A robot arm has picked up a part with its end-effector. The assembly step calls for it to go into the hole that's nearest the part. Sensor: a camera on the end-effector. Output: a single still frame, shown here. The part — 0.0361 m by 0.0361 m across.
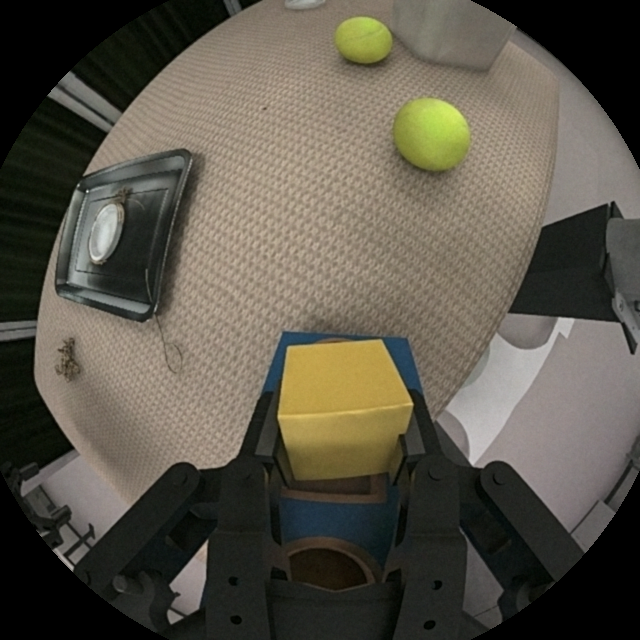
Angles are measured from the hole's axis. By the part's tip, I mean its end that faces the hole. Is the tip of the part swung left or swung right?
It's swung right.
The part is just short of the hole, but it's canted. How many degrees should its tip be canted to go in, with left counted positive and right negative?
+4.7°
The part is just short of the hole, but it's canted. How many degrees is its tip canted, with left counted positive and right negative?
-4.7°
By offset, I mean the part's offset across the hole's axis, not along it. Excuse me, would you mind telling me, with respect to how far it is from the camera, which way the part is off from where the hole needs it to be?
Too far from the camera
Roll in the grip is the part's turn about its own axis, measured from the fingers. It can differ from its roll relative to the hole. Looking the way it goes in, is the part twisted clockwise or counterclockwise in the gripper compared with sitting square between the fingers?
It's twisted counterclockwise in the gripper.
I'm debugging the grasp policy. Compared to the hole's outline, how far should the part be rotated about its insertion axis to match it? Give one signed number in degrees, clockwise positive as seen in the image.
7.7°
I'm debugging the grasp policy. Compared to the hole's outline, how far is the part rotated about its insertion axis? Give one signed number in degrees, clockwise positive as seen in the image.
-7.7°
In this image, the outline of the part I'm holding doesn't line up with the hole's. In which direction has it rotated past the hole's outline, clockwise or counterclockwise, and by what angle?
Counterclockwise, 7.7°.
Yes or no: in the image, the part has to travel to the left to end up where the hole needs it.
Yes
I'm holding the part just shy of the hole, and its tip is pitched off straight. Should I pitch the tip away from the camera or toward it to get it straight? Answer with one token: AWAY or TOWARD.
AWAY
